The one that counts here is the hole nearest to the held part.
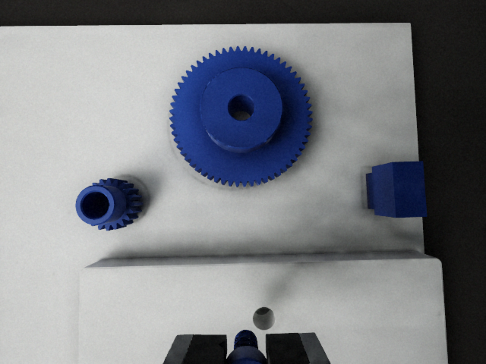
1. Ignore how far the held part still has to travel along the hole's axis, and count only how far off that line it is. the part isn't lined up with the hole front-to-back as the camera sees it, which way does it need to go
forward, toward the camera
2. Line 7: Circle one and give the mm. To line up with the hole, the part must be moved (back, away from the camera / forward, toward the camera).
Forward, toward the camera, 1.3 mm
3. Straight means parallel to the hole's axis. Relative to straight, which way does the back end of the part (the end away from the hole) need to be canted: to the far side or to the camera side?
Far side
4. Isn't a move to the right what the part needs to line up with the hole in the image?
Yes
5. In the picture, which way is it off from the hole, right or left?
left
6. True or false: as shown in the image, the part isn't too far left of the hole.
False
